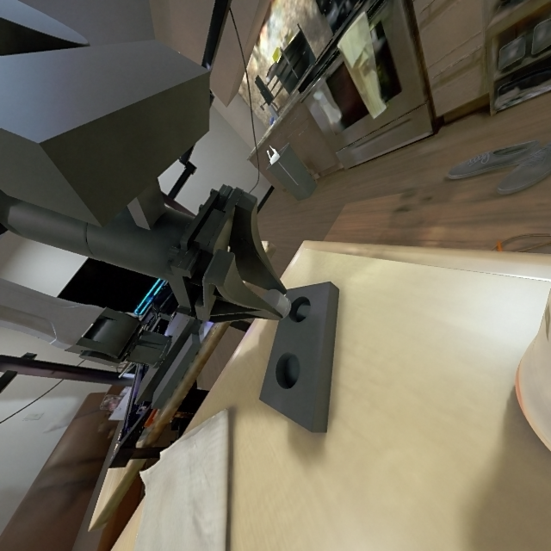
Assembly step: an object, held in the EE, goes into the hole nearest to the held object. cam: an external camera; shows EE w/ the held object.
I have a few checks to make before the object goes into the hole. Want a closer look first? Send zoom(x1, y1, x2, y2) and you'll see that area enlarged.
zoom(240, 260, 340, 360)
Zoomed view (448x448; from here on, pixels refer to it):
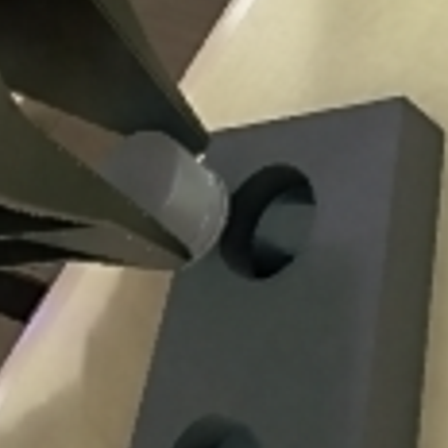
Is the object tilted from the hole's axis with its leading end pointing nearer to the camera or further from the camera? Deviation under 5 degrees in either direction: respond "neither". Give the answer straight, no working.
further
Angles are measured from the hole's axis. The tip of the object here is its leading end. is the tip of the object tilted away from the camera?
yes
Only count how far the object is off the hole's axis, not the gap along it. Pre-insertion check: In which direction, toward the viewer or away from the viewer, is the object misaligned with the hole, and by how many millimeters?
Away from the viewer, 19.3 mm
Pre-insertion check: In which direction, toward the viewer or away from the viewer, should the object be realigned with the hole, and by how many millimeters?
Toward the viewer, 19.3 mm
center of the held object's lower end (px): [179, 216]
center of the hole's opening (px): [265, 219]
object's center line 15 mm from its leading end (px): [148, 193]
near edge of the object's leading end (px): [217, 240]
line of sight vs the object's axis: 43 degrees
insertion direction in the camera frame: [0.71, 0.49, 0.51]
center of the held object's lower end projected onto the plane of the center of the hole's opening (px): [205, 230]
